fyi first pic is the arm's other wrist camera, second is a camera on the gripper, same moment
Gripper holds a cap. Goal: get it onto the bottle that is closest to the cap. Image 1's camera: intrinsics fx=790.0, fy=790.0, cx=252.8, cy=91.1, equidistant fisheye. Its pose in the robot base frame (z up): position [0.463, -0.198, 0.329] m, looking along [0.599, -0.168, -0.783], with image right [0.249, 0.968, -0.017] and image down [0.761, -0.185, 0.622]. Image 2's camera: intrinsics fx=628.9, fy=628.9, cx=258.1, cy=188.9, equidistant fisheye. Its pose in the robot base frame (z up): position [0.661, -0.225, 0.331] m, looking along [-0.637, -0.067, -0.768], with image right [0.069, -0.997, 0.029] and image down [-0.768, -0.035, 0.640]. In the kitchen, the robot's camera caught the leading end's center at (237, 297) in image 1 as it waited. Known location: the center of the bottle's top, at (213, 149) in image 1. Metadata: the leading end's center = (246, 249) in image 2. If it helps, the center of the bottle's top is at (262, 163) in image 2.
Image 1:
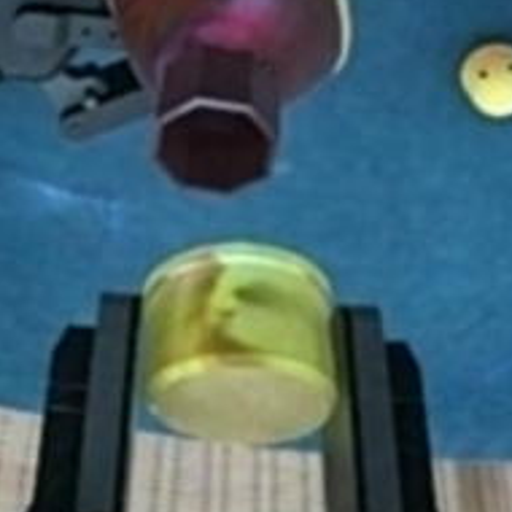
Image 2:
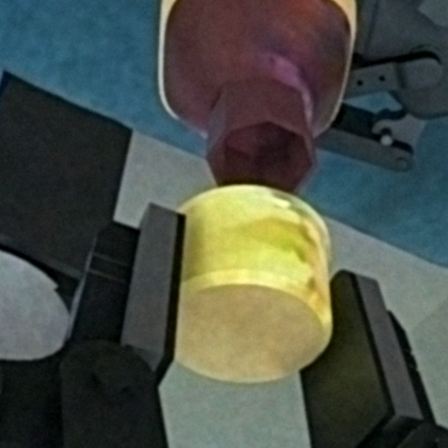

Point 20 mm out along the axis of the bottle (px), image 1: (208, 221)
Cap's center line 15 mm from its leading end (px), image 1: (238, 369)
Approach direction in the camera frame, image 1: [0.02, -0.62, 0.78]
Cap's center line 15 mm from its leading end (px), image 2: (245, 305)
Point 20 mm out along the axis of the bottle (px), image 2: (265, 218)
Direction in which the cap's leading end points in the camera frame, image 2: [0.00, -0.61, 0.79]
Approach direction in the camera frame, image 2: [-0.03, -0.64, 0.77]
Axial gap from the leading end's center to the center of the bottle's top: 35 mm
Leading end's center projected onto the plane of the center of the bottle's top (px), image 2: (244, 145)
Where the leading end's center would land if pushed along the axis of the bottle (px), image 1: (242, 163)
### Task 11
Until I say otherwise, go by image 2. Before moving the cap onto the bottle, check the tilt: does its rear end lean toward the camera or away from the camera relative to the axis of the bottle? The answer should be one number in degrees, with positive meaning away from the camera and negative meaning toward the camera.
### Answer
-2.3
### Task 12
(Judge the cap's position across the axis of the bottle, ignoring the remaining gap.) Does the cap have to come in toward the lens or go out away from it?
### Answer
out
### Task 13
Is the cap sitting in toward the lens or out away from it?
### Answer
in
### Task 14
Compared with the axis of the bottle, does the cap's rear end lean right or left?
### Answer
Left
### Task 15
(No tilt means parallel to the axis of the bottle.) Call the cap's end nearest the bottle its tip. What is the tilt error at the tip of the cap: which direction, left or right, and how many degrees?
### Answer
Right, 1.6°
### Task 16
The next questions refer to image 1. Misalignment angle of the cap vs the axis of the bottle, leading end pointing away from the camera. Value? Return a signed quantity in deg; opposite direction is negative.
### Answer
-1.5
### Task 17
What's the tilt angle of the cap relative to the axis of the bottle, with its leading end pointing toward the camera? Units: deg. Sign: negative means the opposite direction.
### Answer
1.5
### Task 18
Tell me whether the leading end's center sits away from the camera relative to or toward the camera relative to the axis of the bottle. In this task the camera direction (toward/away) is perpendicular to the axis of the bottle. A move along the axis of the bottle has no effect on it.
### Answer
Away
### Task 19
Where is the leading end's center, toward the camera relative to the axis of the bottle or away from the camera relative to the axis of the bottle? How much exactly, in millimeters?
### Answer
Away, 3 mm
